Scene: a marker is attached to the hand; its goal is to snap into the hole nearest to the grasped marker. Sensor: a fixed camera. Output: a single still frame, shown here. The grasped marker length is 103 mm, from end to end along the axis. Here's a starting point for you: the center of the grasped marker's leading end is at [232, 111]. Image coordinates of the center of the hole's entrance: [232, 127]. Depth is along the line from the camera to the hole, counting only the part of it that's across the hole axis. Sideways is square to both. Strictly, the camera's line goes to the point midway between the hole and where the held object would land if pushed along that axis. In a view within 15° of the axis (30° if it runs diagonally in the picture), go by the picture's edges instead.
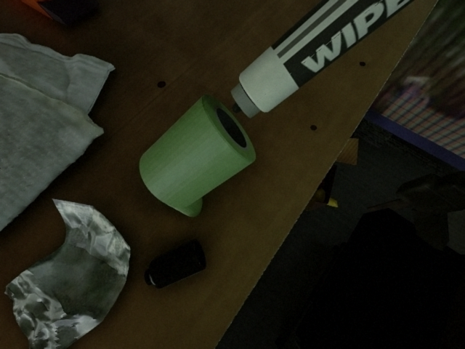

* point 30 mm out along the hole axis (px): [295, 76]
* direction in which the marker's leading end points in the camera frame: [-0.76, 0.50, 0.40]
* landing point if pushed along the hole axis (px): [224, 118]
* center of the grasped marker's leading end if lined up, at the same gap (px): [240, 120]

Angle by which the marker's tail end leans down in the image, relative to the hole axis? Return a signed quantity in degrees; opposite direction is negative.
0

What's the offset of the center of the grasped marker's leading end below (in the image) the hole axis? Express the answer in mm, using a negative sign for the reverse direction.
-5

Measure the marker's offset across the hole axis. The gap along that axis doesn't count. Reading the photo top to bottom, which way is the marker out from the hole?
Toward the top
